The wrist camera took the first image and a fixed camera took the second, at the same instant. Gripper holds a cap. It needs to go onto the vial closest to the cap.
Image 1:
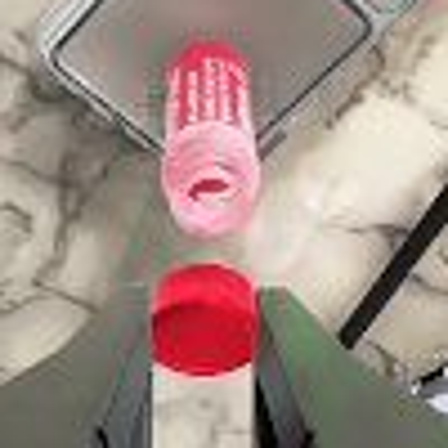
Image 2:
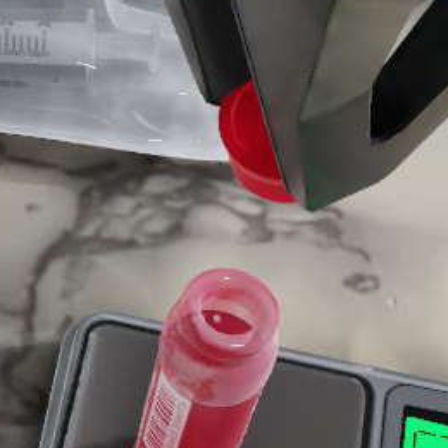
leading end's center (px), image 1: (203, 296)
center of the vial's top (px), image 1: (211, 202)
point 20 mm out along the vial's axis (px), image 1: (212, 261)
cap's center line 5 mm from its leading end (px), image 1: (203, 321)
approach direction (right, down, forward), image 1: [0.01, -0.59, 0.81]
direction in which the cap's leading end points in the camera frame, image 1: [0.01, -0.76, 0.65]
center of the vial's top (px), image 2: (230, 307)
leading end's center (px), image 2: (288, 152)
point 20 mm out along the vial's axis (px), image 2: (253, 234)
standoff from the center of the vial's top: 35.3 mm
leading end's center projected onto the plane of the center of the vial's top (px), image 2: (242, 290)
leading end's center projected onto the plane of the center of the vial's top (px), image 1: (202, 186)
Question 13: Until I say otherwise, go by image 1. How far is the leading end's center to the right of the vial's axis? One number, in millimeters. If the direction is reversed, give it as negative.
-1.6
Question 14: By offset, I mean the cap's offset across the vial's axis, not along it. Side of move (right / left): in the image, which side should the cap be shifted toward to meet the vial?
Right
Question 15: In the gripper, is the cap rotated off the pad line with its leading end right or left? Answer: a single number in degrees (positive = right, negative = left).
0
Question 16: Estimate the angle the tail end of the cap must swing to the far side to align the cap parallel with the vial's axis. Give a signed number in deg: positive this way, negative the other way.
-14
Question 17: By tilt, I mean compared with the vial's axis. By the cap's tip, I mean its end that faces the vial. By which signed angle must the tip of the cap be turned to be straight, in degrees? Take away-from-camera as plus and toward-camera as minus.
+14°
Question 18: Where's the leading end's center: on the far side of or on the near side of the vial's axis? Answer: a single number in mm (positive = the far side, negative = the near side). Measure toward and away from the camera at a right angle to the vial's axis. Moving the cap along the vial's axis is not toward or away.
-3.4
